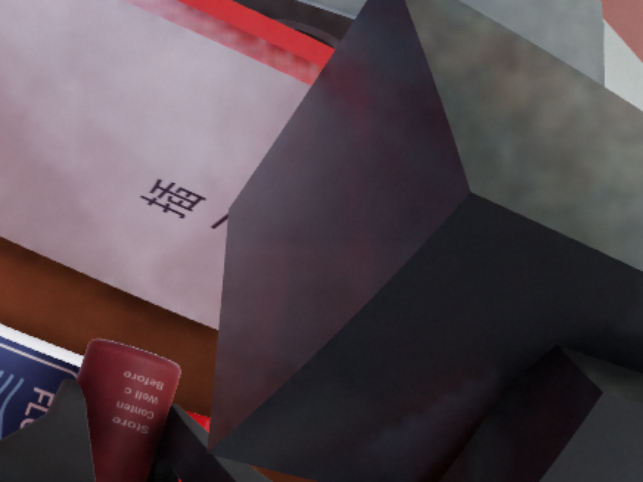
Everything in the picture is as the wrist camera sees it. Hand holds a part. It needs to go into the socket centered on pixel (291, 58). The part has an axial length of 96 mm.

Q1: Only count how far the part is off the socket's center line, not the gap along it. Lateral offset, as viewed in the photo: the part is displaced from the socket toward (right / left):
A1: Left
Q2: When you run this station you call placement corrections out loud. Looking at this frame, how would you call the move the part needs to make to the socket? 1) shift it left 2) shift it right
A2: 2
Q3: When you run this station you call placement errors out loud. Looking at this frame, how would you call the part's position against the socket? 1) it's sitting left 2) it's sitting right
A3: 1
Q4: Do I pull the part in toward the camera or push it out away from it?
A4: Pull it in toward the camera, 18 mm.
